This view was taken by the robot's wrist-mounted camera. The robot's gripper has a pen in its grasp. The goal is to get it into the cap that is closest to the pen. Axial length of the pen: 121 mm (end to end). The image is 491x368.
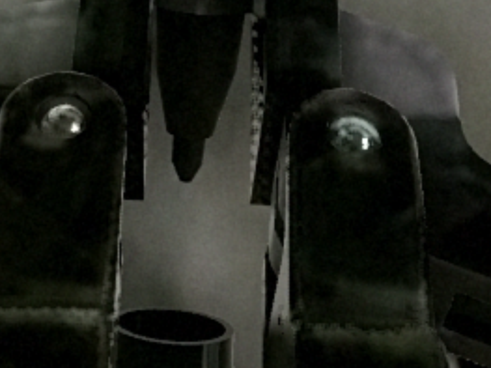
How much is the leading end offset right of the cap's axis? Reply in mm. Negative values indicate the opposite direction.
0.3
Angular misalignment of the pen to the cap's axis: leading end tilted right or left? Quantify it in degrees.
0°
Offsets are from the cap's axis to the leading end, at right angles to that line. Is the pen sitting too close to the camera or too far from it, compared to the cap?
Too far
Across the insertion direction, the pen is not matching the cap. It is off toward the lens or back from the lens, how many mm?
Back from the lens, 2.9 mm.
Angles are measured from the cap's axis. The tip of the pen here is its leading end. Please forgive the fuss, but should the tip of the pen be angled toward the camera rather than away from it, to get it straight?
Yes
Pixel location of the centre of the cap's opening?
(171, 325)
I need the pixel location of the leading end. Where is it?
(185, 182)
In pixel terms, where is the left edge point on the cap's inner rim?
(116, 320)
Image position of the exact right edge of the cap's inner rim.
(226, 330)
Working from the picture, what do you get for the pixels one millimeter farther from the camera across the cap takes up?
2.3
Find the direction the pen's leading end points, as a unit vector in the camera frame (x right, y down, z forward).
[-0.08, 0.97, 0.23]
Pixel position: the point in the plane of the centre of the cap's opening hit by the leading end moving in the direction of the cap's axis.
(173, 318)
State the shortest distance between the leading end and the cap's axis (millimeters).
2.9 mm
